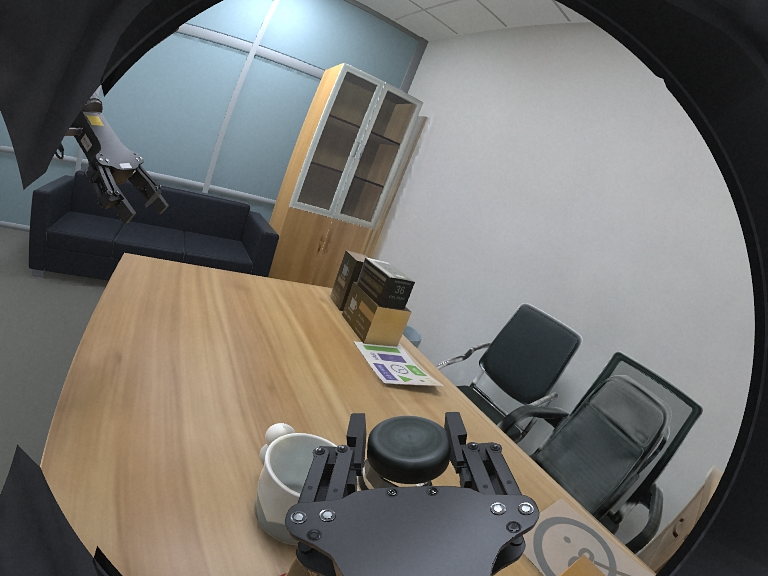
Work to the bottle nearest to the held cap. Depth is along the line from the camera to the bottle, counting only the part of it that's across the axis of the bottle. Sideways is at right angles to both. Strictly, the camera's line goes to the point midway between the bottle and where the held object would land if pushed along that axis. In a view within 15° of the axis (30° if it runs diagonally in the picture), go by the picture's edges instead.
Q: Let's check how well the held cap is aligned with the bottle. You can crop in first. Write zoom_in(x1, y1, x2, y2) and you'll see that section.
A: zoom_in(350, 360, 510, 520)
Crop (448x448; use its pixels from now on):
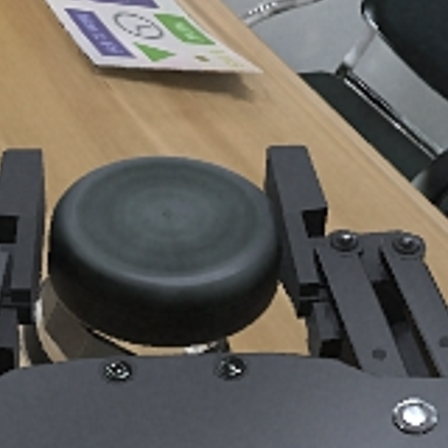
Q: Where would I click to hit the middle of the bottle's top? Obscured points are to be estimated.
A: (146, 293)
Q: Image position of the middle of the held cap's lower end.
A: (163, 268)
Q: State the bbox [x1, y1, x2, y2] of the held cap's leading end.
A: [47, 199, 279, 349]
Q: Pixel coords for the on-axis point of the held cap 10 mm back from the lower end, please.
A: (167, 226)
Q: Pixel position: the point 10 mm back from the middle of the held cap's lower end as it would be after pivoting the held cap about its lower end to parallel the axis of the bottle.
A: (185, 229)
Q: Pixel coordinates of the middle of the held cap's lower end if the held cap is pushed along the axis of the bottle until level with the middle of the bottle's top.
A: (145, 300)
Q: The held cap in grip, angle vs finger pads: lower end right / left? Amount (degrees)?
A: left, 1 degree
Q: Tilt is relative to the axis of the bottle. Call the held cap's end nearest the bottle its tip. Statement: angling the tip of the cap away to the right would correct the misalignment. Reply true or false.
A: false
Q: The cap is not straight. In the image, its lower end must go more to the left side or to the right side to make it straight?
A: left
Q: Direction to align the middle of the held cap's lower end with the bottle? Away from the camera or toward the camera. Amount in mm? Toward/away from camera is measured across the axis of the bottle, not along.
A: away, 1.8 mm
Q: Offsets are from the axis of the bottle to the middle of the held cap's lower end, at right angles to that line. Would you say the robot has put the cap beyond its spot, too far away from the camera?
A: No
